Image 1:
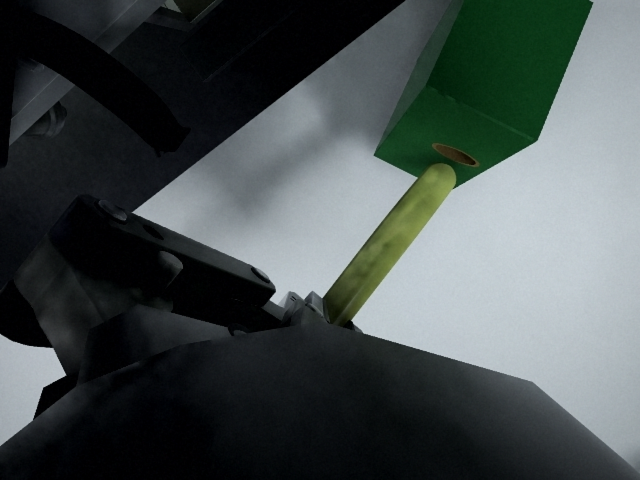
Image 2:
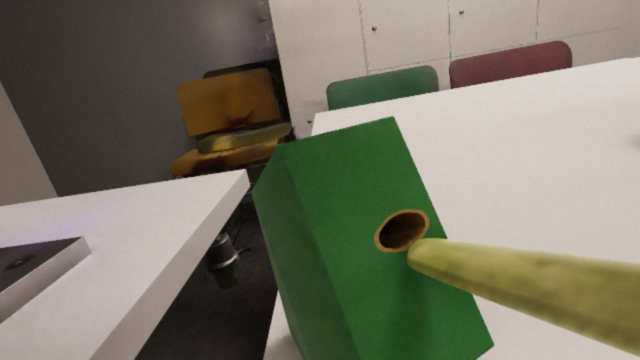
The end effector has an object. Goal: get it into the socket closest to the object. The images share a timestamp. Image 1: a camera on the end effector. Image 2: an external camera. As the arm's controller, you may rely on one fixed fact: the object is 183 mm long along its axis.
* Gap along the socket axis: 3 mm
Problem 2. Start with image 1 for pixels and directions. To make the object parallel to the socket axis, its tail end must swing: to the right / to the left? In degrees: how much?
Right, 14°
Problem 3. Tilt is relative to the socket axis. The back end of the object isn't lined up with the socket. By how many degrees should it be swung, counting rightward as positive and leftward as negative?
+14°
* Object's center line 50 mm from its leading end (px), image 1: [368, 269]
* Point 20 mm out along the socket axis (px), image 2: [456, 218]
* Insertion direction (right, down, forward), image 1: [0.42, -0.89, 0.15]
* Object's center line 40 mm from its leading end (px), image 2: [561, 285]
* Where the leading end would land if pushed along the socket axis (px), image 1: [450, 161]
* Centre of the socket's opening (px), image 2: [402, 230]
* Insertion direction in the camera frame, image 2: [-0.33, 0.27, 0.90]
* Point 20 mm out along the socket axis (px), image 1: [434, 202]
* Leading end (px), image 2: [422, 252]
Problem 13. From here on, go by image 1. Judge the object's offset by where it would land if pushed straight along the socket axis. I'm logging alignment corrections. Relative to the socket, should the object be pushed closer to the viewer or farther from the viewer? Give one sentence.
It should be pushed closer to the viewer.
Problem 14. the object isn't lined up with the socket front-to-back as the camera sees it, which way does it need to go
forward, toward the camera
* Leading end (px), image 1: [447, 168]
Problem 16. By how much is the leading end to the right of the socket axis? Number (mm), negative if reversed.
-1
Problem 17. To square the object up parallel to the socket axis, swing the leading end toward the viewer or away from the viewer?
Away
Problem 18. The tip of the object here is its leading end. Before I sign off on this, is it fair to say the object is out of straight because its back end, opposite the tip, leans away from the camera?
Yes
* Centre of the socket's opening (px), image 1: [455, 155]
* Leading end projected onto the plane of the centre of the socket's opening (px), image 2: [415, 252]
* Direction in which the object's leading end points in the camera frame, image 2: [-0.16, 0.11, 0.98]
